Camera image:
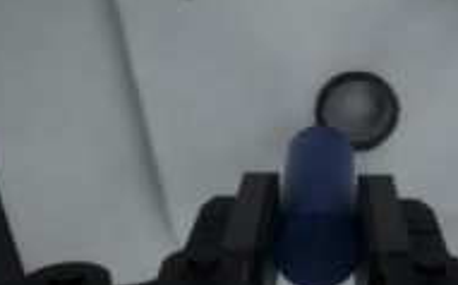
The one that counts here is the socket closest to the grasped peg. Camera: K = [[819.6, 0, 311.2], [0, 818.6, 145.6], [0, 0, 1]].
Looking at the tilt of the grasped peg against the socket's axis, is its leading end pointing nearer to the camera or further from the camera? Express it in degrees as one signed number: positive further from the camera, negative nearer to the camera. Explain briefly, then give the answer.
Leading end at (320, 156)
30 mm back along its center line: (317, 207)
If it were straight, that would be at (319, 210)
The difference has a component of 3.4 px nearer to the camera
At about 4.41 px/mm, that's 3.4 / 4.41 = 0.8 mm
Its rear end leans asin(0.8 / 30) = 2° that way, so its leading end points further from the camera
=> +2
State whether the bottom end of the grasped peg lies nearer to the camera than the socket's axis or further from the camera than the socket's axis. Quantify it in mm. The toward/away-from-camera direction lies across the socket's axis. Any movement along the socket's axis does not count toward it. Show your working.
Leading end at (320, 156), socket at (357, 112)
Gap along the axis ≈ 19.1 mm
Pushed straight in, it lands at (320, 129)
Its miss has a component of 14.7 px further from the camera
Scale that way ≈ 3.62 px/mm
Offset = 14.7 / 3.62 = 4.1 mm
=> 4.1 mm further
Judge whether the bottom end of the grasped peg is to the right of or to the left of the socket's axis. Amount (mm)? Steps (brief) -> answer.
Leading end at (320, 156), socket at (357, 112)
Gap along the axis ≈ 19.1 mm
Pushed straight in, it lands at (320, 129)
Its miss has a component of 37.8 px to the left
Scale that way ≈ 3.85 px/mm
Offset = 37.8 / 3.85 = 9.8 mm
=> 9.8 mm left
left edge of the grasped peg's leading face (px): (286, 157)
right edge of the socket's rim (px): (390, 110)
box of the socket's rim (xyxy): [324, 81, 389, 143]
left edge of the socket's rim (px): (324, 114)
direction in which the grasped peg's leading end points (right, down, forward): [0.03, -0.34, 0.94]
